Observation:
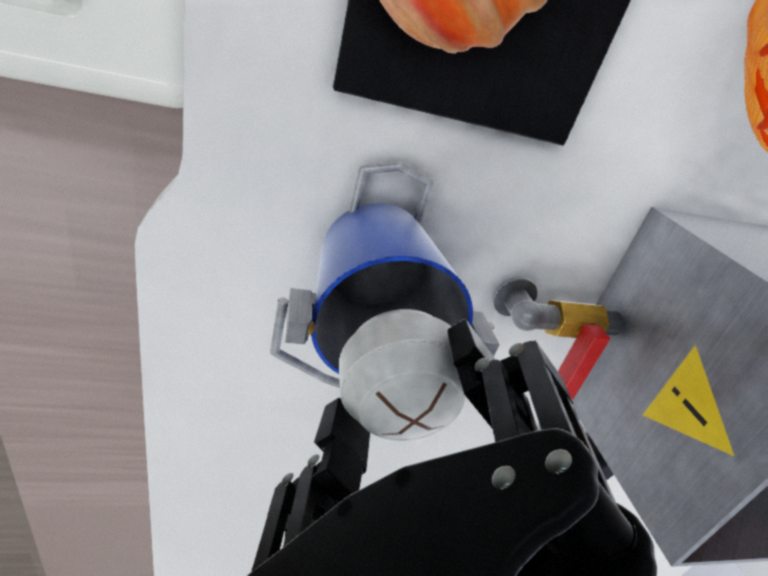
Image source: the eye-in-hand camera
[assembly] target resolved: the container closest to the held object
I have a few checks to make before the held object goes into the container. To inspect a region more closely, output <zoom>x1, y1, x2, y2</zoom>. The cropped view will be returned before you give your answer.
<zoom>250, 200, 530, 480</zoom>
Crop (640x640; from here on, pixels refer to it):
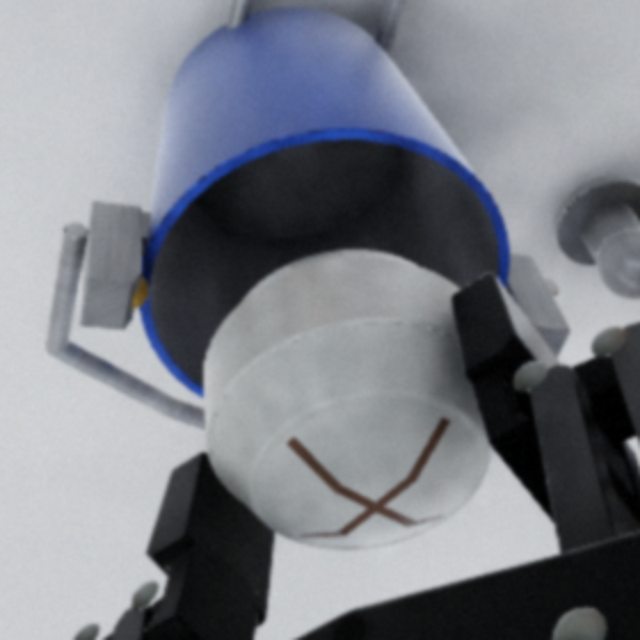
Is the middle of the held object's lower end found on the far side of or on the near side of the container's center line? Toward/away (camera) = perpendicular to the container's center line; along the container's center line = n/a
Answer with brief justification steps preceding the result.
Leading end at (339, 334), container at (328, 291)
Gap along the axis ≈ 14.4 mm
Pushed straight in, it lands at (326, 279)
Its miss has a component of 11.9 px to the near side
Scale that way ≈ 4.39 px/mm
Offset = 11.9 / 4.39 = 2.7 mm
=> near side
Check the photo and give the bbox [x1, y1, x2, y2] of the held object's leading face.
[224, 244, 452, 413]
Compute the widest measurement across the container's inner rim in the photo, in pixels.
355 px
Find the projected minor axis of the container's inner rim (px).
270 px
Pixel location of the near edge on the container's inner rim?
(291, 145)
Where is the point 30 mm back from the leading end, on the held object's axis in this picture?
(371, 483)
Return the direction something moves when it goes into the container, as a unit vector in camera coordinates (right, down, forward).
[-0.14, -0.56, 0.82]
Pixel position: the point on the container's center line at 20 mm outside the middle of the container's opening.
(347, 370)
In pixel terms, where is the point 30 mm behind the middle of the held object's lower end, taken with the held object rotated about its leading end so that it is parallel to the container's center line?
(375, 478)
